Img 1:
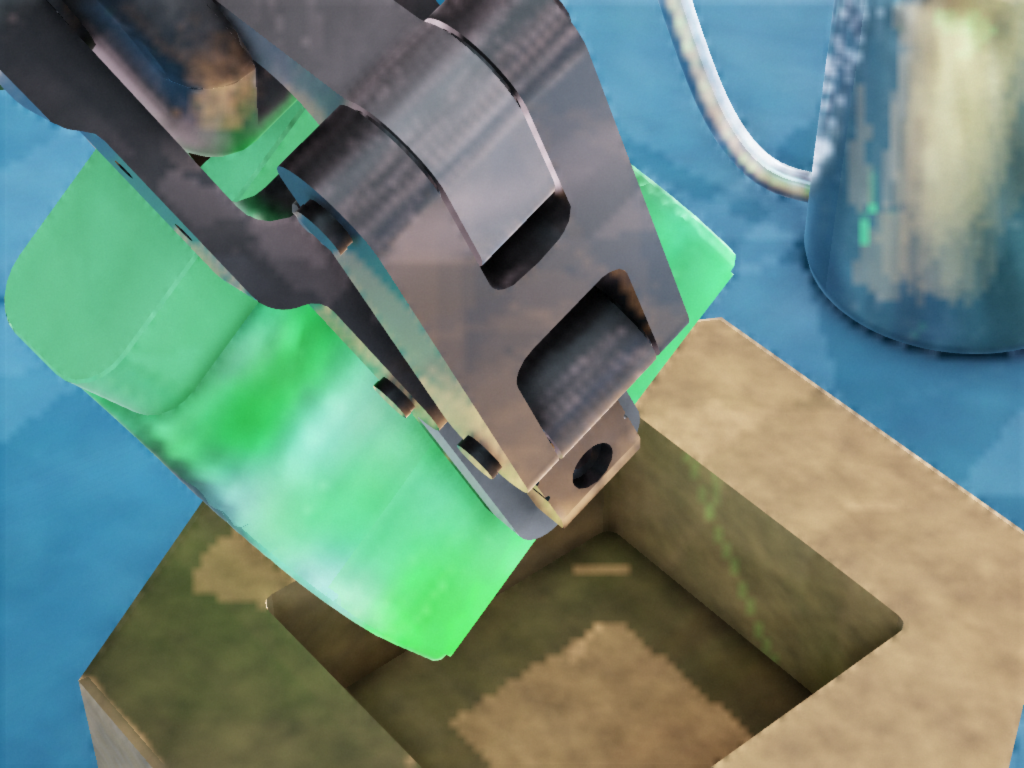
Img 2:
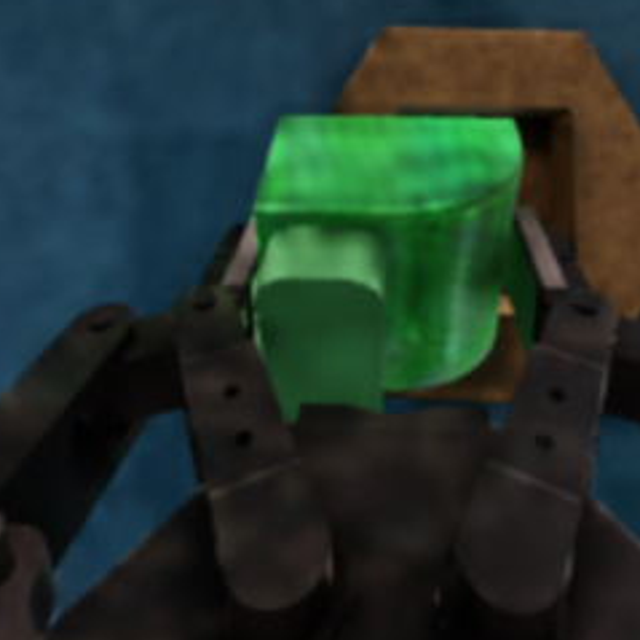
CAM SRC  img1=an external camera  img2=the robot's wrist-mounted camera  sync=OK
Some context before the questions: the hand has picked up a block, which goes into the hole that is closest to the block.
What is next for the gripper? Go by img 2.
Swing the block's back end 39.4° toward the top of the picture, pivoting on its leading end. Shift the block 29.9 mm to the right and 0.6 mm toward the bottom of the picture. Then push it straight in.
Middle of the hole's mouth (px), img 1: [583, 613]
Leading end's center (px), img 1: [447, 347]
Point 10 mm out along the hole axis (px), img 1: [584, 565]
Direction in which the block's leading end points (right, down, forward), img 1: [0.48, 0.30, 0.82]
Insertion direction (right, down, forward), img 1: [0.00, 0.75, 0.66]
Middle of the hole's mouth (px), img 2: [482, 206]
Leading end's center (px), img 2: [394, 210]
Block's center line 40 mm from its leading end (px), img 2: [394, 333]
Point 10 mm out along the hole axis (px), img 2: [487, 208]
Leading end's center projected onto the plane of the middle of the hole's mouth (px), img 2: [394, 204]
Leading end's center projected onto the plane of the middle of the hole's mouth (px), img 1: [452, 500]
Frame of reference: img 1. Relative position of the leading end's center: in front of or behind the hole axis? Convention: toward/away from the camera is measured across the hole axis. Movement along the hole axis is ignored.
Behind
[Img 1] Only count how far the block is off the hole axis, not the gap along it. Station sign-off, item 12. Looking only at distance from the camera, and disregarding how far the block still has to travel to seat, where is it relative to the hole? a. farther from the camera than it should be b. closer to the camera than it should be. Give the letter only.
a
